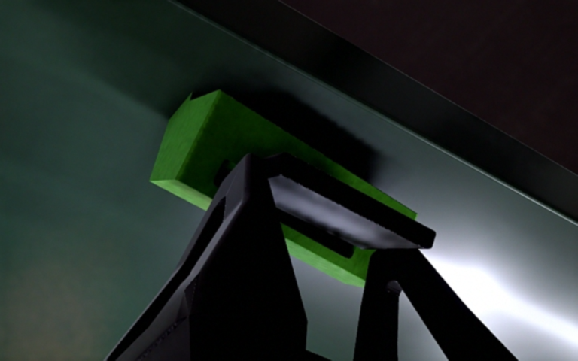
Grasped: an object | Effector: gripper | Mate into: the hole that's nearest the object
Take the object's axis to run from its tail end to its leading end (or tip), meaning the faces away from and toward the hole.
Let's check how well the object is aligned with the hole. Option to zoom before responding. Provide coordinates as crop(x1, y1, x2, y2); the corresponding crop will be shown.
crop(130, 61, 430, 361)
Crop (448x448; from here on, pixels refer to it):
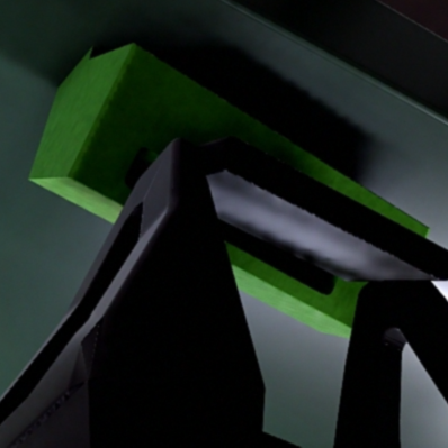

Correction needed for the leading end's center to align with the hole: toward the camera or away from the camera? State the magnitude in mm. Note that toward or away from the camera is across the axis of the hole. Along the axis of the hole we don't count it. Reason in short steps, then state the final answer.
Leading end at (255, 223), hole at (240, 225)
Gap along the axis ≈ 2.7 mm
Pushed straight in, it lands at (249, 223)
Its miss has a component of 8.9 px away from the camera
Scale that way ≈ 4.24 px/mm
Offset = 8.9 / 4.24 = 2.1 mm
Final answer: 2.1 mm toward

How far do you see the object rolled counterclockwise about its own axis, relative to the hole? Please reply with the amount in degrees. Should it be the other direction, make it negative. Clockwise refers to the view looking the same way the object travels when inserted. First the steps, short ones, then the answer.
Across its leading end, its midline runs from (251, 235) to (260, 210)
Matched to the hole, that would run from (250, 235) to (260, 211)
So it's rolled about 2° counterclockwise
Final answer: 2

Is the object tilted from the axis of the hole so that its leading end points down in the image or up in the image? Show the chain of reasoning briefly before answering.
Leading end at (255, 223)
30 mm back along its center line: (336, 213)
If it were straight, that would be at (340, 227)
The difference has a component of 14.3 px up in the image
At about 5.67 px/mm, that's 14.3 / 5.67 = 2.5 mm
Its tail end leans asin(2.5 / 30) = 5° that way, so its leading end points down in the image
Final answer: Down

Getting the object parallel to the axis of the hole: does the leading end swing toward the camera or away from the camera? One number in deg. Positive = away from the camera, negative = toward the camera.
-1

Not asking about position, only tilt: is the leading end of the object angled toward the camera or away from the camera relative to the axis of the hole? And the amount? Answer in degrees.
1 deg away

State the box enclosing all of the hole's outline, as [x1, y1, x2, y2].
[121, 144, 344, 298]

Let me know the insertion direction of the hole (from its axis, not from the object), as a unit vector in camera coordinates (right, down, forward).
[-0.48, 0.02, 0.88]

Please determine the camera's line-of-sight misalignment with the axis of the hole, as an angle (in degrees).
29

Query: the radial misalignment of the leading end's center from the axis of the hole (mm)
2.2
